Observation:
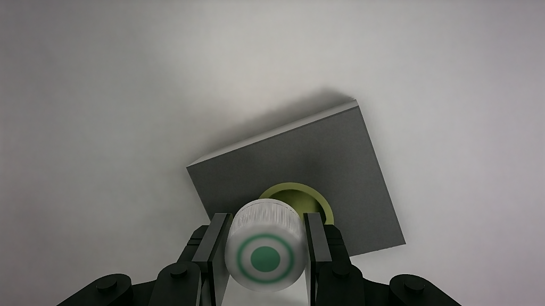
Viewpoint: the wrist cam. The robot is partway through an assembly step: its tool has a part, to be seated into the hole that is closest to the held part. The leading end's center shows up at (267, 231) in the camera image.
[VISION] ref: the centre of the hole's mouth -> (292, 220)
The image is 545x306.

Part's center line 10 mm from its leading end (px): (266, 244)
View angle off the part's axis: 30.4 deg
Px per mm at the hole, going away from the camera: 1.9
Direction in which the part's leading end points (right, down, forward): [0.02, -0.29, 0.96]
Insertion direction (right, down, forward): [0.20, -0.26, 0.95]
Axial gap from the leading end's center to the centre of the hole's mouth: 21.7 mm
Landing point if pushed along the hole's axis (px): (276, 209)
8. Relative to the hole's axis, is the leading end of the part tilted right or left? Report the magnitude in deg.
Left, 10.3 deg
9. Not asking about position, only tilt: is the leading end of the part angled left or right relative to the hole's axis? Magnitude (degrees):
Left, 10.3 deg
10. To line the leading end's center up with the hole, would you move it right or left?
Right
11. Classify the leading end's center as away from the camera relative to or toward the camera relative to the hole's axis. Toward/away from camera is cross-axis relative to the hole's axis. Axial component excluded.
Toward
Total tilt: 10.5 deg
